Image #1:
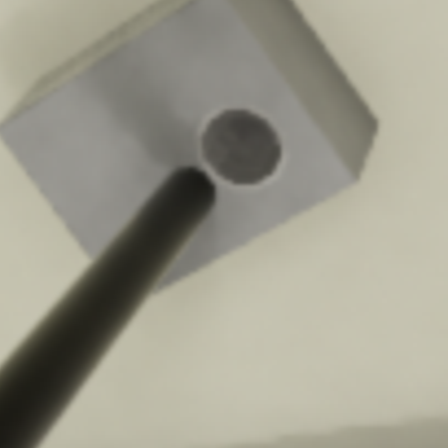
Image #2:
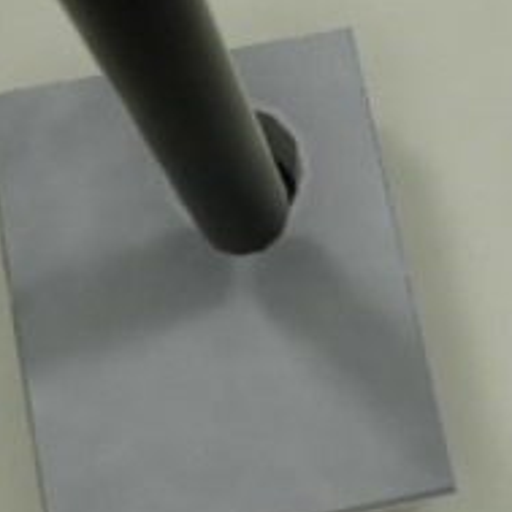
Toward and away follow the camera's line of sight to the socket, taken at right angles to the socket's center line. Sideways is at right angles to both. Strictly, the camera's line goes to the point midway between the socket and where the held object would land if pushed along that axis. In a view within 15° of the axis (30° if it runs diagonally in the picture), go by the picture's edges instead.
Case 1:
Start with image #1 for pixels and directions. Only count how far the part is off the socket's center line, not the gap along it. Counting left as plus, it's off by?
3.5 mm
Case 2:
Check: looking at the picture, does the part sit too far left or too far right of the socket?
Too far left
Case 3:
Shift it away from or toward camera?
Toward
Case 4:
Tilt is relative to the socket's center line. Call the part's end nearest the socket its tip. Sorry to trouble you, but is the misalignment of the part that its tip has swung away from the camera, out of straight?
Yes
